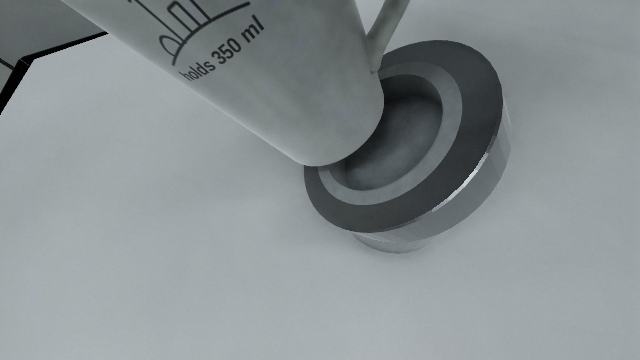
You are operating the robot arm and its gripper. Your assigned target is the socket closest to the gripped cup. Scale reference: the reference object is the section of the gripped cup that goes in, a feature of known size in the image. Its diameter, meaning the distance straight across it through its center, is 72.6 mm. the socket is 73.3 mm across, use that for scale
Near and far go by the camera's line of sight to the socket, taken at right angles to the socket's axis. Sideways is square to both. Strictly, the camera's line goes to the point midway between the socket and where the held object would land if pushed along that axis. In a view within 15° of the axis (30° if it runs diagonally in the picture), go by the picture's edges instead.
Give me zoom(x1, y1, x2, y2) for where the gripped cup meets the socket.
zoom(160, 0, 510, 350)
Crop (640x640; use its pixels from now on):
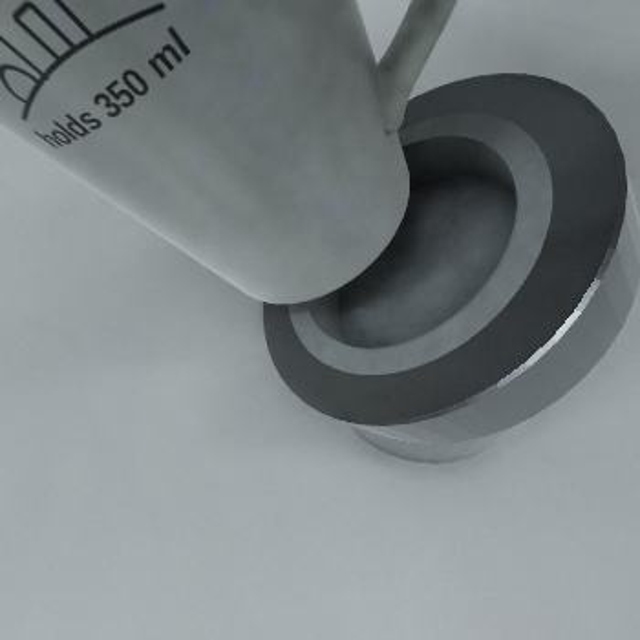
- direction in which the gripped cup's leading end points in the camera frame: [0.50, 0.40, 0.77]
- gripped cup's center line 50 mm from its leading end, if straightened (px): (190,117)
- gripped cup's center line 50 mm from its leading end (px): (219,95)

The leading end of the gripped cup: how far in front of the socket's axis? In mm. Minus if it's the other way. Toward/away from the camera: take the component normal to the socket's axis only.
-25.2

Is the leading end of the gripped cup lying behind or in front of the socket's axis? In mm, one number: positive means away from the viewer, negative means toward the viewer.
25.2

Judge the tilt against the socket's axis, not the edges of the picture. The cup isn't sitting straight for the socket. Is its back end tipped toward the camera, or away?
Toward

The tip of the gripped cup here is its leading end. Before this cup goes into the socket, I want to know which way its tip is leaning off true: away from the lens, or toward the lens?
Away from the lens
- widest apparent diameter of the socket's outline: 249 px
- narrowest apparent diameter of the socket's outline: 167 px
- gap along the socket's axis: 12.1 mm
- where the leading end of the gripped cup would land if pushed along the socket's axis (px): (331,233)
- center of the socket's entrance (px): (390,238)
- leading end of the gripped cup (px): (310,215)
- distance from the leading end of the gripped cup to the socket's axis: 27.7 mm
